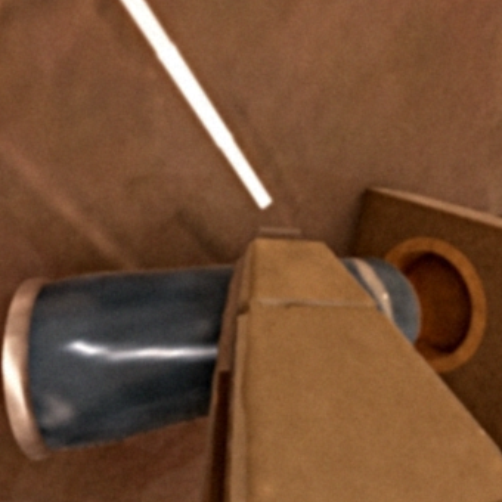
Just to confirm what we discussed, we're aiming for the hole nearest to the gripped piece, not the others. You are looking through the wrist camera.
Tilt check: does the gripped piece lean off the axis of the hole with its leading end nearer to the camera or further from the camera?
Nearer

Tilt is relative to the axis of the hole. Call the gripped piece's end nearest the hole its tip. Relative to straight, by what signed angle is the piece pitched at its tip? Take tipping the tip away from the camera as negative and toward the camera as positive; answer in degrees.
+5°

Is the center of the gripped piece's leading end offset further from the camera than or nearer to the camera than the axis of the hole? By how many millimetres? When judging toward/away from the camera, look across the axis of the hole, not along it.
Further, 7 mm

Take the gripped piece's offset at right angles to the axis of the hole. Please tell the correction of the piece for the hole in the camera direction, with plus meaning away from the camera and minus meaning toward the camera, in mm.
-7 mm
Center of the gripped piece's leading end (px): (389, 310)
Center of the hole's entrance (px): (419, 304)
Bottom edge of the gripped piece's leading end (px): (397, 354)
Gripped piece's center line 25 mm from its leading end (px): (346, 316)
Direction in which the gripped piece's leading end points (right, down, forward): [0.89, -0.08, 0.45]
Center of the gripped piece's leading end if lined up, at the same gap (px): (399, 307)
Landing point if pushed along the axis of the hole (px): (408, 306)
